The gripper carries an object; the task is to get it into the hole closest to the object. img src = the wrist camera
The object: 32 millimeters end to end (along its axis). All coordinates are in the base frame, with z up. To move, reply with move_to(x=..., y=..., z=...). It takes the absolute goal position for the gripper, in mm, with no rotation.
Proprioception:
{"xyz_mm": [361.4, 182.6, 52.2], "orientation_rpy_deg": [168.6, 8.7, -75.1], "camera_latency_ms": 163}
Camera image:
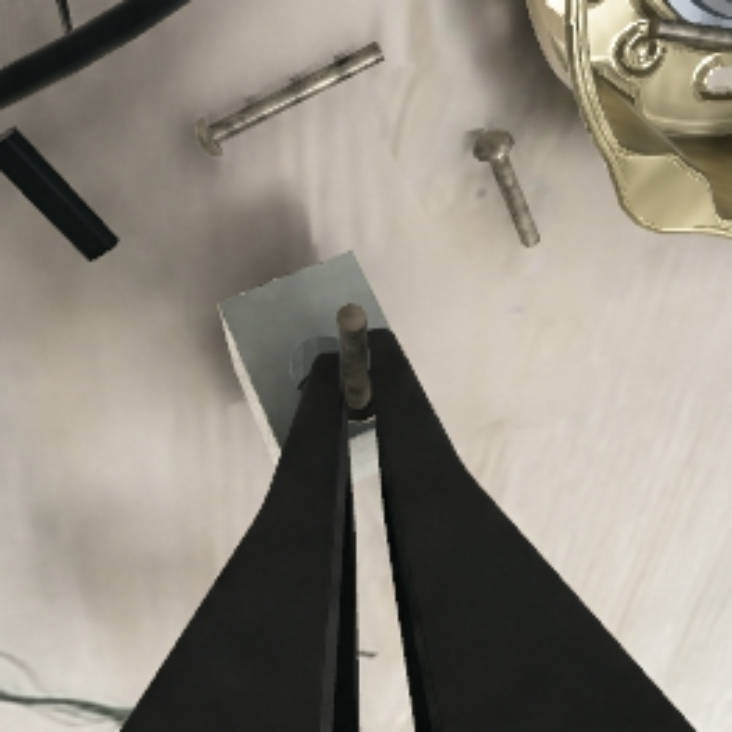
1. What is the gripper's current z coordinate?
52.2 mm
